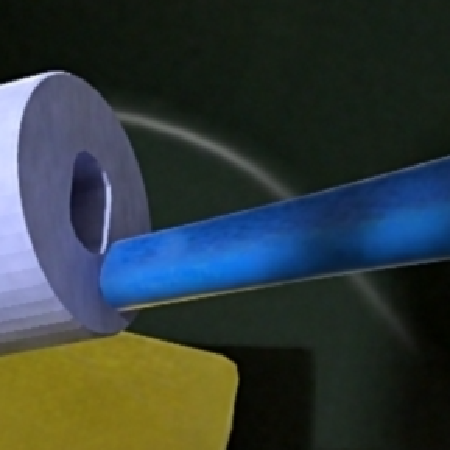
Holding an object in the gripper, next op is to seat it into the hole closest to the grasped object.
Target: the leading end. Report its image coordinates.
[110, 278]
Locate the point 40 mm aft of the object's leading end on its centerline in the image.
[387, 218]
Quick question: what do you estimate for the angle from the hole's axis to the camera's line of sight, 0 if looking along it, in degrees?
63 degrees
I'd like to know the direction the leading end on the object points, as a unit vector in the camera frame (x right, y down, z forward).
[-0.82, 0.20, 0.54]
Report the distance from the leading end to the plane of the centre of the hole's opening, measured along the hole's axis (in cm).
0.06 cm
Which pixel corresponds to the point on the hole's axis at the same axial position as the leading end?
[94, 201]
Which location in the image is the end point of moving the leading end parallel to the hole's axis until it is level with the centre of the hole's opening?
[106, 278]
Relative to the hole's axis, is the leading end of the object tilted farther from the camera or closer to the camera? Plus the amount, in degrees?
Farther, 13 degrees
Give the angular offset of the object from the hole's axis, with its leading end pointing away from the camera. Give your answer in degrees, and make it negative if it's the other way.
13
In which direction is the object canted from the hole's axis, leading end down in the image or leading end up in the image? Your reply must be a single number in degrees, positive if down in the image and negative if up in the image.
1
